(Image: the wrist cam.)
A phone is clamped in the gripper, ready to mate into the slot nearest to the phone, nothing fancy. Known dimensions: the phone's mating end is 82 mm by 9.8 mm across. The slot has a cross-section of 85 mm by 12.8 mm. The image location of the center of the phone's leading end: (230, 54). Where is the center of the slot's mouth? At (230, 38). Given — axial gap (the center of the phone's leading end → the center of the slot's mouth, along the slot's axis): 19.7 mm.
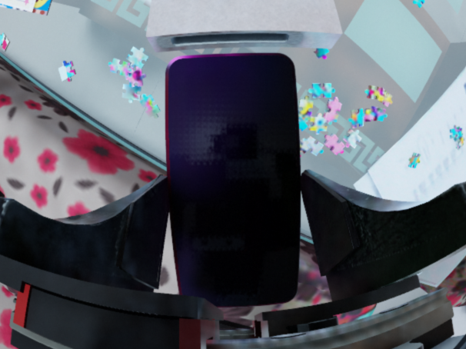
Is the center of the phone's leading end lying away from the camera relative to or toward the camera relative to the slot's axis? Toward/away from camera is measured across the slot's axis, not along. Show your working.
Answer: Leading end at (230, 54), slot at (230, 38)
Gap along the axis ≈ 19.7 mm
Pushed straight in, it lands at (229, 28)
Its miss has a component of 9.6 px toward the camera
Scale that way ≈ 0.76 px/mm
Offset = 9.6 / 0.76 = 12.6 mm
Final answer: toward
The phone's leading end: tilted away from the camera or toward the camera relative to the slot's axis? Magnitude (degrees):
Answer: toward, 7°
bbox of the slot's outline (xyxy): [170, 33, 288, 45]
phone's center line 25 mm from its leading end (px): (231, 92)
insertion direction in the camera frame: [-0.04, -0.98, 0.17]
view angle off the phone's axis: 69°
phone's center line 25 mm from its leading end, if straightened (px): (231, 91)
